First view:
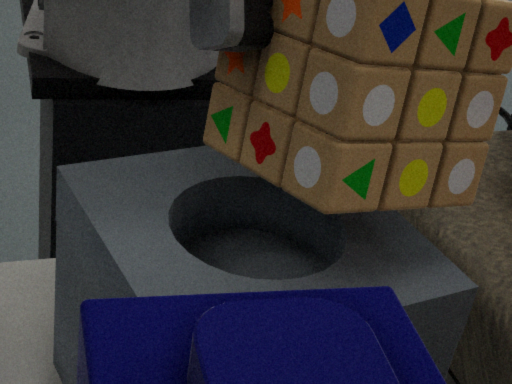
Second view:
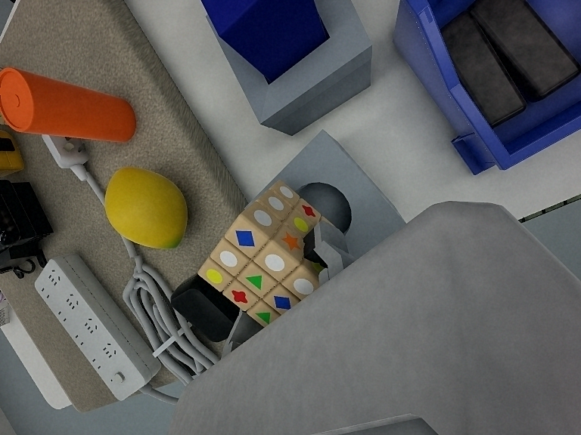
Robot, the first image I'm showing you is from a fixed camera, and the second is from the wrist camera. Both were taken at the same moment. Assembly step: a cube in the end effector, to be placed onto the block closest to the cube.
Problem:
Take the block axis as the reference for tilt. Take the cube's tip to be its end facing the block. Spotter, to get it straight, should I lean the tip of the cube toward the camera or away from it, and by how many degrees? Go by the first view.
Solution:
Away from the camera, 14°

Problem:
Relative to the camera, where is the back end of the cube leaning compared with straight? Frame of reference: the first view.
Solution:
Away from the camera

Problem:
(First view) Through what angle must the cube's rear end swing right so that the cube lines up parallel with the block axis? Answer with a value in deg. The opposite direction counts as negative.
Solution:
-2

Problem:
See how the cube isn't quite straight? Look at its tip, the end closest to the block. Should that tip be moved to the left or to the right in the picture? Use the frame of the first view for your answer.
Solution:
Right

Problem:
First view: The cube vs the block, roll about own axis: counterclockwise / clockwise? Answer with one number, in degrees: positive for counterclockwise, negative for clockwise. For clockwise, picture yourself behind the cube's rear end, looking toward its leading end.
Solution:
6

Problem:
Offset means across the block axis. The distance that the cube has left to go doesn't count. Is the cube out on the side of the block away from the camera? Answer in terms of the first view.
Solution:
Yes

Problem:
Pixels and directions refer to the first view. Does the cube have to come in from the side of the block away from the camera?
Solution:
Yes
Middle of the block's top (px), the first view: (258, 223)
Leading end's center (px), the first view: (335, 175)
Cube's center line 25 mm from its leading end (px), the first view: (354, 90)
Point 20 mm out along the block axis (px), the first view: (268, 164)
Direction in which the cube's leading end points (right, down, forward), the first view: [-0.19, 0.93, 0.30]
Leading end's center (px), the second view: (288, 230)
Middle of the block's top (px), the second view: (317, 216)
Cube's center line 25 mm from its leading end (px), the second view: (276, 248)
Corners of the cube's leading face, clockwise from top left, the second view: (280, 178), (342, 231), (295, 272), (241, 228)
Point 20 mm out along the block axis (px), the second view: (311, 221)
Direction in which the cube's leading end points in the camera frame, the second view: [0.30, -0.44, 0.85]
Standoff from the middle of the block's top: 17.0 mm
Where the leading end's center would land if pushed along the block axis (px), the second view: (295, 224)
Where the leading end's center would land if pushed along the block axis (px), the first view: (324, 224)

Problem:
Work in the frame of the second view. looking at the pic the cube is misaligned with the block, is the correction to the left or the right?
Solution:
to the right

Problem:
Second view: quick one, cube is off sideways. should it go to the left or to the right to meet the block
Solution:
to the right
